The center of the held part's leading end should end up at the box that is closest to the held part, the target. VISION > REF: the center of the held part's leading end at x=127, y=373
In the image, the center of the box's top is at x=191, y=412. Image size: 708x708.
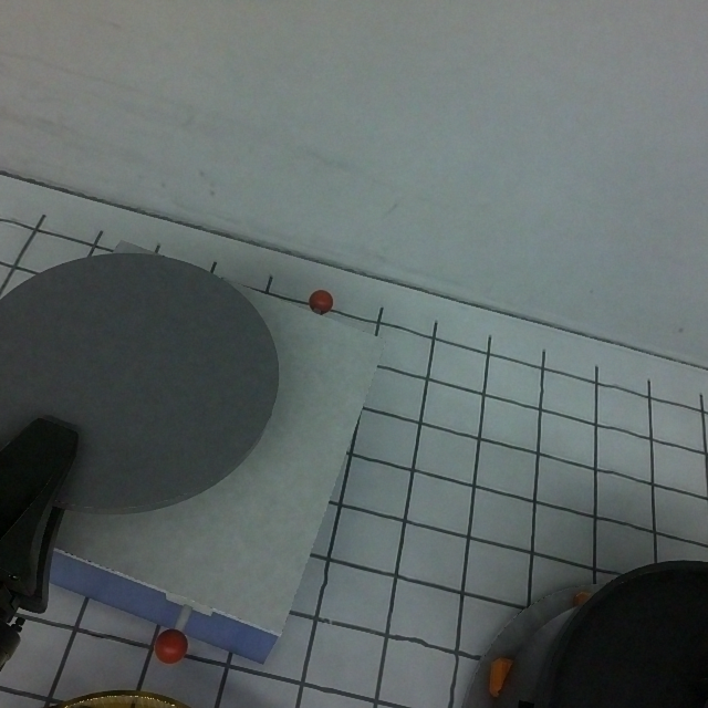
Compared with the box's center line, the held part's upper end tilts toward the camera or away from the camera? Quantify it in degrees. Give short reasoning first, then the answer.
Bottom at x=127, y=373
10 mm back along its center line: x=126, y=362
If it were straight, that would be at x=126, y=363
The difference has a component of 1.3 px away from the camera
At about 1.77 px/mm, that's 1.3 / 1.77 = 0.7 mm
Its upper end leans asin(0.7 / 10) = 4° that way, so its bottom points toward the camera
Answer: away, 4°
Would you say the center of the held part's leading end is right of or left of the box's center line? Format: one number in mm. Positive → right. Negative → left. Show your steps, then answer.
Bottom at x=127, y=373, box at x=191, y=412
Gap along the axis ≈ 38.3 mm
Pushed straight on, it lands at x=132, y=408
Its miss has a component of 58.1 px left
Scale that way ≈ 1.89 px/mm
Offset = 58.1 / 1.89 = 30.7 mm
Answer: -30.7
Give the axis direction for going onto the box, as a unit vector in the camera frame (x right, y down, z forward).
[-0.19, 0.51, 0.84]
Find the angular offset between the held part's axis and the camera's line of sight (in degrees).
34°
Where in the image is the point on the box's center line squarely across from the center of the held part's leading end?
x=191, y=378
